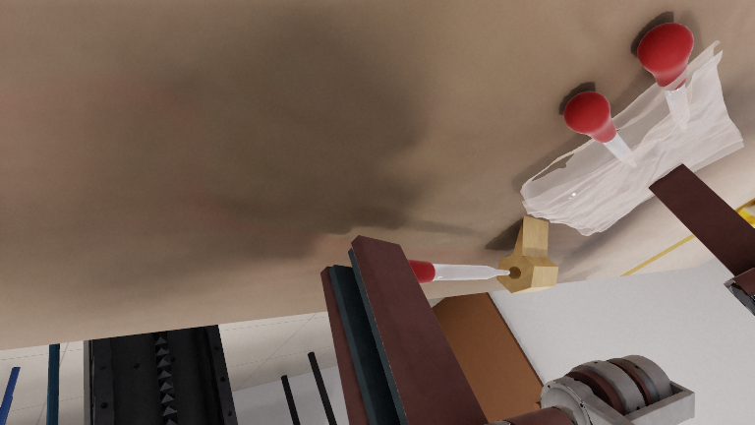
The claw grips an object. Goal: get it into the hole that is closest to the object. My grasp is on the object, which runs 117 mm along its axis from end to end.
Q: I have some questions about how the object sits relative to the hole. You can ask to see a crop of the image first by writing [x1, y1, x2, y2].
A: [460, 230, 560, 330]
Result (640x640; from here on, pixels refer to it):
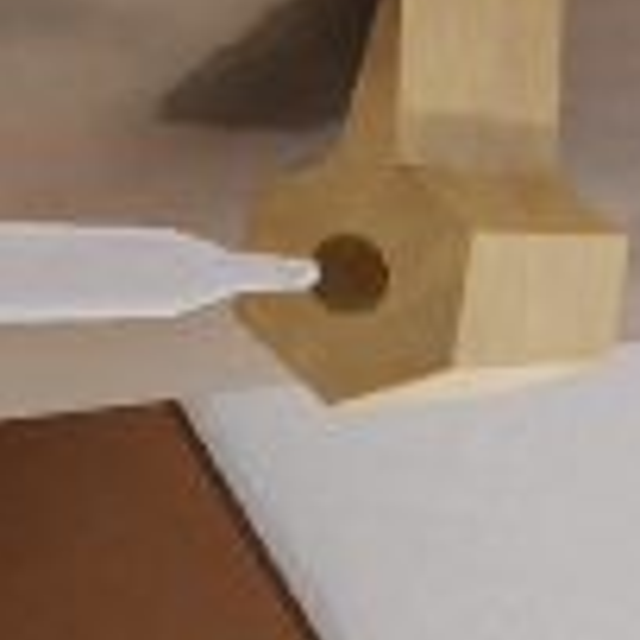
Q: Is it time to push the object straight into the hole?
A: Yes. It's lined up and straight, so guide it straight in.
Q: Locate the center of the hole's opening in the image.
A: (347, 274)
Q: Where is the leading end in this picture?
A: (304, 272)
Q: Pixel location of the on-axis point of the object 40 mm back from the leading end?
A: (81, 271)
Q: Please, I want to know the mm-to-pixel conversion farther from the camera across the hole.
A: 10.5
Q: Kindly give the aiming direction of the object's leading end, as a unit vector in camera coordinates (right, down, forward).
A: [0.68, 0.12, 0.72]
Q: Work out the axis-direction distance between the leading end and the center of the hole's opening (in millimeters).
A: 10.3 mm
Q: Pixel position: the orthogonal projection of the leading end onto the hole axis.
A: (299, 274)
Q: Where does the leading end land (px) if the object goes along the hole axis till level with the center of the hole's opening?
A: (352, 272)
